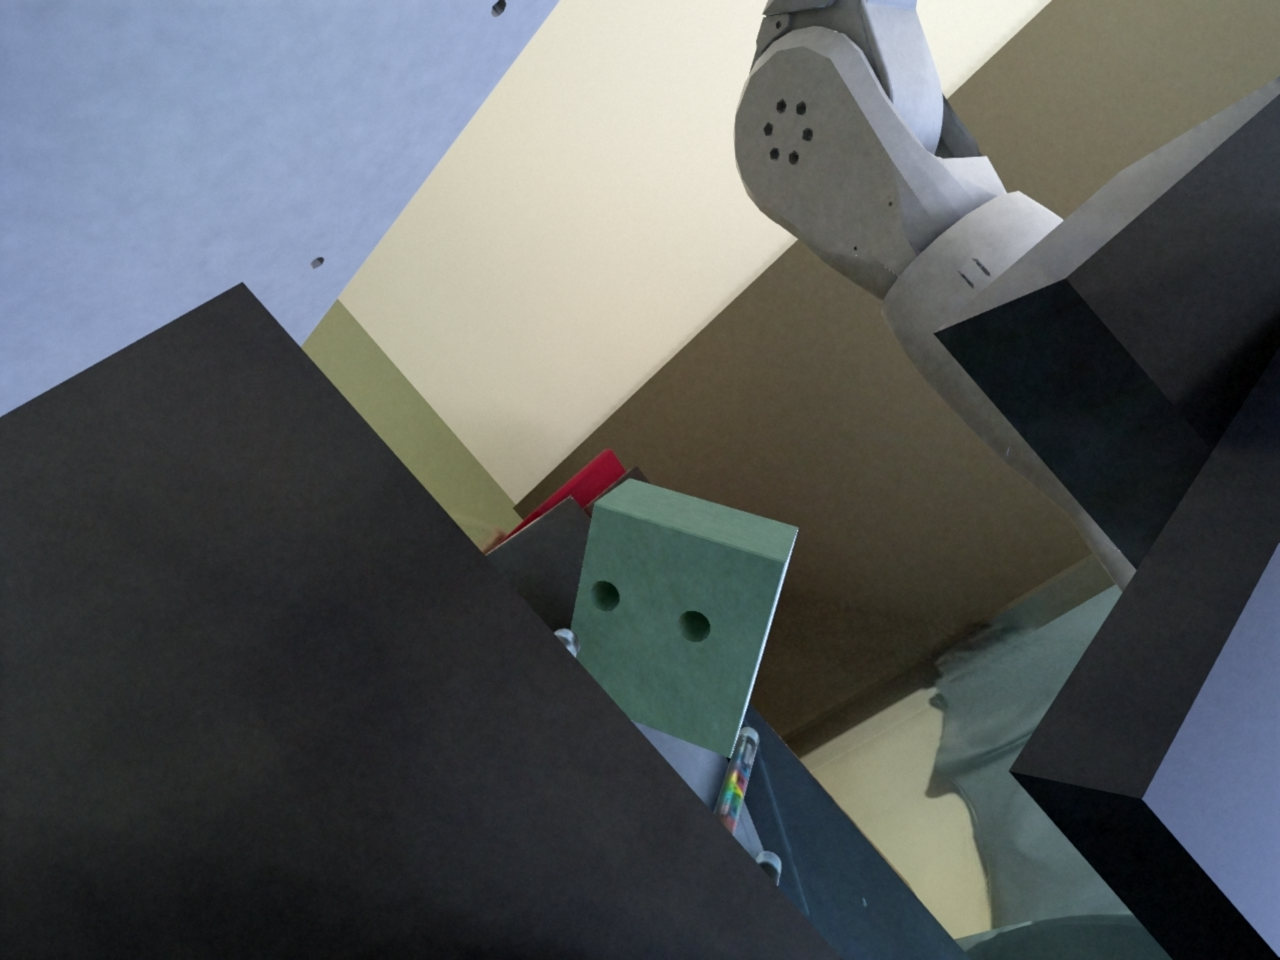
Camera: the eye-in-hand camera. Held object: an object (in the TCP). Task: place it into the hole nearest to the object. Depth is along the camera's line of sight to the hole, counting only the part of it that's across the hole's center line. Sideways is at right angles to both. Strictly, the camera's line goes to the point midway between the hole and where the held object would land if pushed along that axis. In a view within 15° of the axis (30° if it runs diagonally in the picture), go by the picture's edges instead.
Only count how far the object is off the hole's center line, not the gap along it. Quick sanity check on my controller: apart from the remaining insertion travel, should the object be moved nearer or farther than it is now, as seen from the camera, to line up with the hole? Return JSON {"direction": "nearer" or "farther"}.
{"direction": "nearer"}
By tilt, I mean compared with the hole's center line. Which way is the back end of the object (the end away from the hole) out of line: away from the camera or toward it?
Toward it
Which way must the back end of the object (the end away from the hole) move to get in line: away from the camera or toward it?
Away from the camera
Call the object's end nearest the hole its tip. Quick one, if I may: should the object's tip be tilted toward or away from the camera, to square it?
Toward
